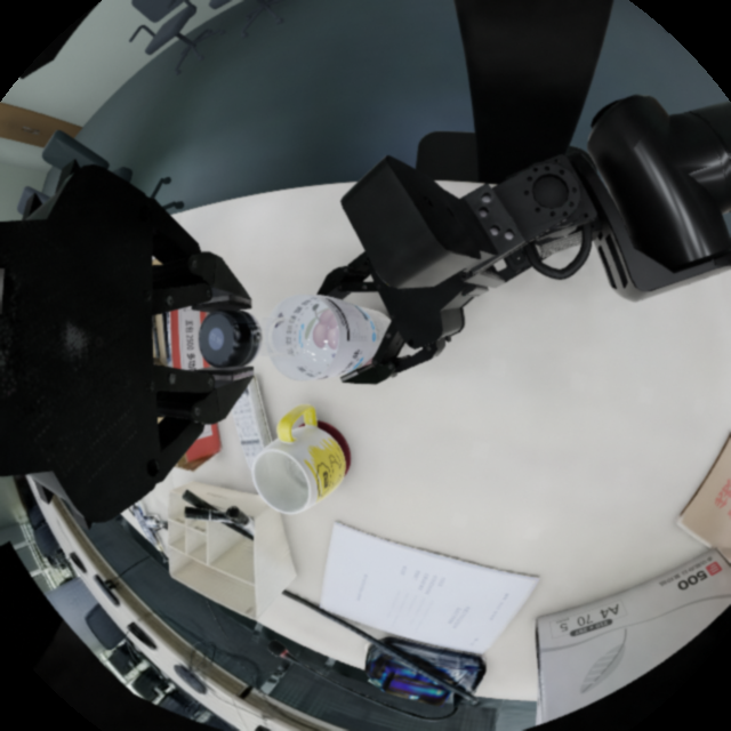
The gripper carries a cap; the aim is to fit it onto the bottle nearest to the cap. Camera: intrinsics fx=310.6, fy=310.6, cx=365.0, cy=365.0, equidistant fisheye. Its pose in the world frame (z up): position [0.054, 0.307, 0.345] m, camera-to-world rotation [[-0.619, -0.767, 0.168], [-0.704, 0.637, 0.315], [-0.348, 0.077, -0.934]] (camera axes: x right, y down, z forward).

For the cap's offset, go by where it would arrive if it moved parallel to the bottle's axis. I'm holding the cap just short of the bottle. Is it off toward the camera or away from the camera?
It's off away from the camera.
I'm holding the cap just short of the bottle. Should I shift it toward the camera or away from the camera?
I should shift it toward the camera.
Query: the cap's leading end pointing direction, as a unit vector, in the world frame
[0.04, 0.04, -1.00]
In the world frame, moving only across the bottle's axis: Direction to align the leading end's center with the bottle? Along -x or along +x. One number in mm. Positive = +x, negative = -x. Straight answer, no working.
-1
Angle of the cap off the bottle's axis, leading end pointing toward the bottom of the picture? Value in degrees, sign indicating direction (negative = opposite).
0.0
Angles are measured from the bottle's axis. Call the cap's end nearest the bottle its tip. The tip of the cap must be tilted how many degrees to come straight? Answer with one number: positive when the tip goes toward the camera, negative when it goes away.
+3.4°
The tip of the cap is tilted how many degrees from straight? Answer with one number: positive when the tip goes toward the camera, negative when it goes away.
-3.4°
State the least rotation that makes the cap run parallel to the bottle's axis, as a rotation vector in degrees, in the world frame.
[-2, 2, 0]
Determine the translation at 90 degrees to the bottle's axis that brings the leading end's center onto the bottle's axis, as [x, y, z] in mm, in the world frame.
[-0.5, -1.8, 0.0]
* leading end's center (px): x=240, y=338
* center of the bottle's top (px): x=267, y=336
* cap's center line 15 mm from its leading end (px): x=222, y=338
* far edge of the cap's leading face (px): x=220, y=338
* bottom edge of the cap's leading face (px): x=240, y=366
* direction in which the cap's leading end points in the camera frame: [0.29, -0.08, 0.95]
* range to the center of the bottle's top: 19.7 cm
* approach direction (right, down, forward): [0.35, -0.08, 0.93]
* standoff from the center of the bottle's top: 23 mm
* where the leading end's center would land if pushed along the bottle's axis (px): x=265, y=338
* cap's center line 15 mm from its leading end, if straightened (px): x=221, y=338
